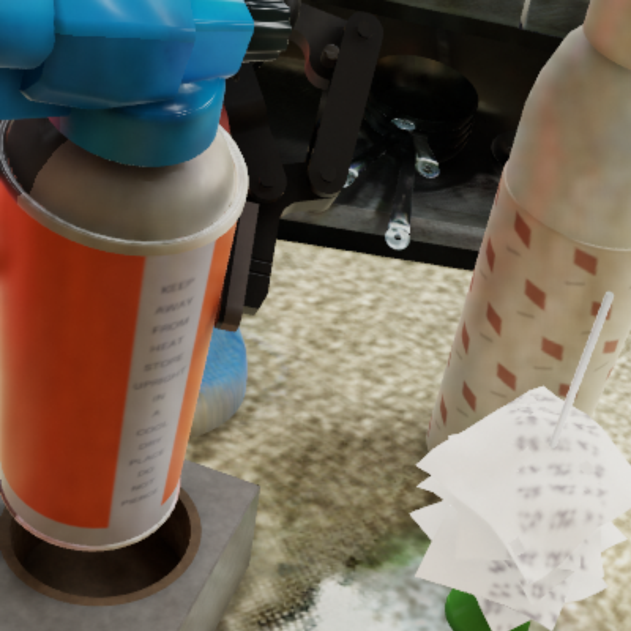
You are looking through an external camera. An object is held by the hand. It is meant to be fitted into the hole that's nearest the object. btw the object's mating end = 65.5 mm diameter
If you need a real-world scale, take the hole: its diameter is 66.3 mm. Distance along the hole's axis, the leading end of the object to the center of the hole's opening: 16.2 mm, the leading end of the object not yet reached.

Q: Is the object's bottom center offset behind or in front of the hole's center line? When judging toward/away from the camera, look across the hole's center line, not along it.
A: behind

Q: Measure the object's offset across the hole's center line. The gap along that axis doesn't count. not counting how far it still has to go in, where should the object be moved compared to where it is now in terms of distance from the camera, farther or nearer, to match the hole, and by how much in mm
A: nearer, 11.7 mm

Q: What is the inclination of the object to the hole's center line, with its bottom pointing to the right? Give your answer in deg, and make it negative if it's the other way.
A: -4

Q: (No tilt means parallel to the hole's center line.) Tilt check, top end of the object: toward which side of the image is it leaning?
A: Right

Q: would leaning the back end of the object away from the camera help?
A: yes

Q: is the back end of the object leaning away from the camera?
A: no

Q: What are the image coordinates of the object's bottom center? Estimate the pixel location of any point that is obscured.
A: (91, 478)

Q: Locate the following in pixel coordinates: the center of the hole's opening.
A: (102, 528)

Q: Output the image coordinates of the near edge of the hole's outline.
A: (104, 597)

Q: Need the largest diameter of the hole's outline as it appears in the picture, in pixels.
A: 181

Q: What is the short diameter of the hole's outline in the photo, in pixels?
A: 131

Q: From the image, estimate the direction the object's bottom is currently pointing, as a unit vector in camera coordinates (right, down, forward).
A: [-0.35, 0.53, 0.77]

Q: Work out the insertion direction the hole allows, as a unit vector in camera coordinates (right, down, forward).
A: [-0.25, 0.65, 0.72]

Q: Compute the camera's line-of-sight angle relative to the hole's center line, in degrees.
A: 39

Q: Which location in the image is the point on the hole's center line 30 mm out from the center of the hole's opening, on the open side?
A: (101, 477)

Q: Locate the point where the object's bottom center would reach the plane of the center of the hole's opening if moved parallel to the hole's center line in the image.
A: (92, 505)

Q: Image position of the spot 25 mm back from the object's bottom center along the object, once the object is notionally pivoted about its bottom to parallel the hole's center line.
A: (90, 433)
